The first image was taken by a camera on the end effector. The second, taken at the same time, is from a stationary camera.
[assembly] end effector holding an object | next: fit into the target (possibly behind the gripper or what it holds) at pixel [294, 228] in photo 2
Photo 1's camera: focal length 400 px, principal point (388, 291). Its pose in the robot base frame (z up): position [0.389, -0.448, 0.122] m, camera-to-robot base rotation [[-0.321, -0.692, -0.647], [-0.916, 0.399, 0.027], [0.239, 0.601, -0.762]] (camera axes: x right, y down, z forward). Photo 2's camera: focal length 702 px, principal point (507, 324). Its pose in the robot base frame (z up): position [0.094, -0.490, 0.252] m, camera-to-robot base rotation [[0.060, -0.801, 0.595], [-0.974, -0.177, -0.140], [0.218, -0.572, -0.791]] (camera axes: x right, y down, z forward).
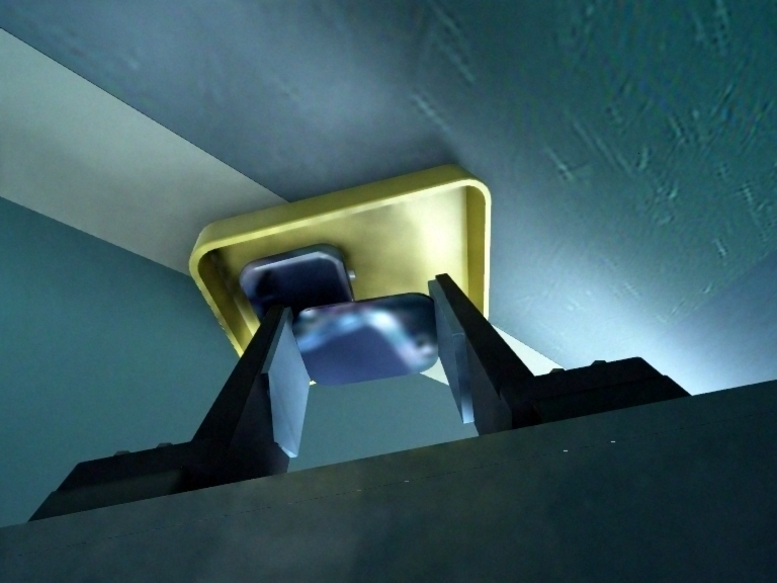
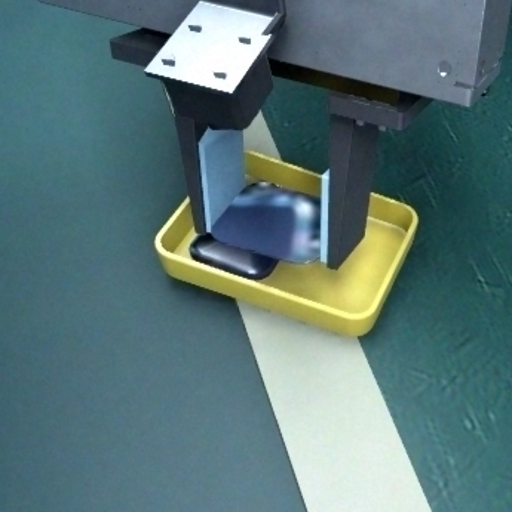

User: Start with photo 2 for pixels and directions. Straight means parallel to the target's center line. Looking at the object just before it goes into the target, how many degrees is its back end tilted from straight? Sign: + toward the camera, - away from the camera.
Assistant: -4°

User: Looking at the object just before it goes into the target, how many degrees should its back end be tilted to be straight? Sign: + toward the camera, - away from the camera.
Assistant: +4°

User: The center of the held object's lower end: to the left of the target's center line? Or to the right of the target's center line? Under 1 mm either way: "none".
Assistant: left

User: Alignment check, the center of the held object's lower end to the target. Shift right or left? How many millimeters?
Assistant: right, 5.4 mm

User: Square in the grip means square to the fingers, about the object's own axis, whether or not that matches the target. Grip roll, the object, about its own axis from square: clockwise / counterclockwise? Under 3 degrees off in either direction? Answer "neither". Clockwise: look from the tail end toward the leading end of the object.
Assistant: neither

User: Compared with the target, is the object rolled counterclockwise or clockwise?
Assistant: clockwise

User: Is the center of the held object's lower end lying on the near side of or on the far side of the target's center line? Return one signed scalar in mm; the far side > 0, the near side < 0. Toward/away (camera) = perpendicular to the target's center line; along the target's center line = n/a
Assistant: -7.3

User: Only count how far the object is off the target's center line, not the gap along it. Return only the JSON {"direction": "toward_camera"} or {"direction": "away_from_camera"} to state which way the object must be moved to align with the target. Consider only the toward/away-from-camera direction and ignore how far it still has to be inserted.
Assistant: {"direction": "away_from_camera"}

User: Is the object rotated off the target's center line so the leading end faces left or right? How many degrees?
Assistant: right, 7 degrees
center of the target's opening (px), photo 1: (363, 300)
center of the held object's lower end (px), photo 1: (369, 340)
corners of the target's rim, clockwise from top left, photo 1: (187, 254), (485, 179), (483, 331), (267, 394)
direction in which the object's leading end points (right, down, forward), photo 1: [-0.11, -0.62, 0.77]
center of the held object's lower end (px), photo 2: (281, 224)
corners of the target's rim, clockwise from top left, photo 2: (232, 147), (417, 211), (365, 319), (152, 247)
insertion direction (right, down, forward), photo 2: [-0.22, 0.57, 0.79]
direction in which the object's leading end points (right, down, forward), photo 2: [-0.09, 0.62, 0.78]
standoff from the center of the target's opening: 10.5 mm
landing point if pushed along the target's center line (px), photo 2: (281, 241)
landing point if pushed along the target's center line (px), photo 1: (363, 319)
